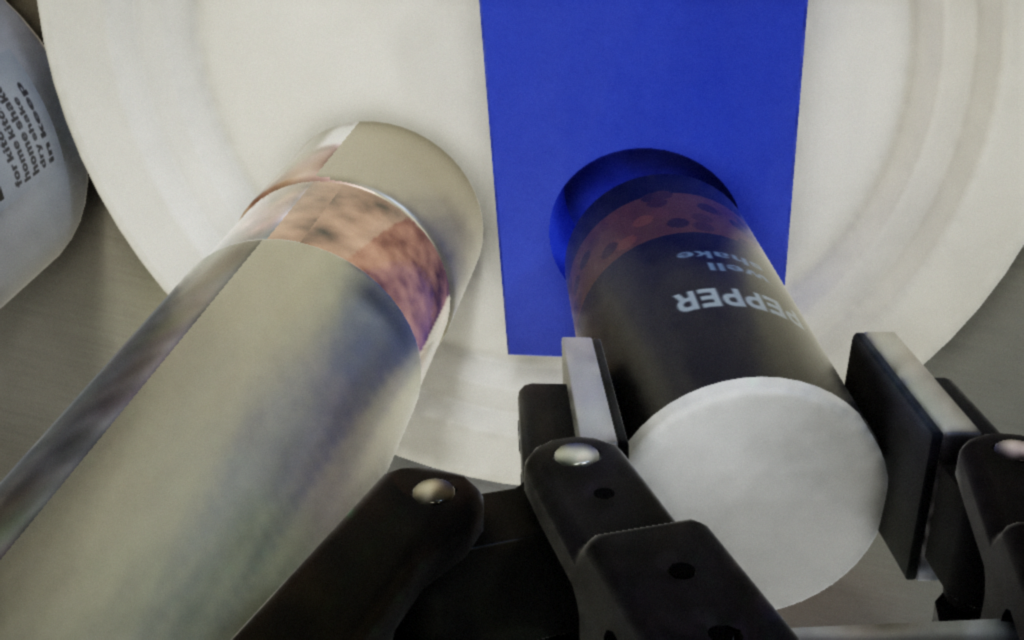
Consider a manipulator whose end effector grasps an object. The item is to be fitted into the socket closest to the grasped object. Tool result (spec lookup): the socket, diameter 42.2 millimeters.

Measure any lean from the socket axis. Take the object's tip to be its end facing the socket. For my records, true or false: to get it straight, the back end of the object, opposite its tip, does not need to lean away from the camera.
False
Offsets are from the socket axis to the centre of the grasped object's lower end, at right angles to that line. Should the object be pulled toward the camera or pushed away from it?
pulled
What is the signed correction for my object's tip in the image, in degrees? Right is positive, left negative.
12°
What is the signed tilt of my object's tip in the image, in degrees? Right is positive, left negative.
-12°
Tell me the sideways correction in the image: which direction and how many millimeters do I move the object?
Left, 3 mm
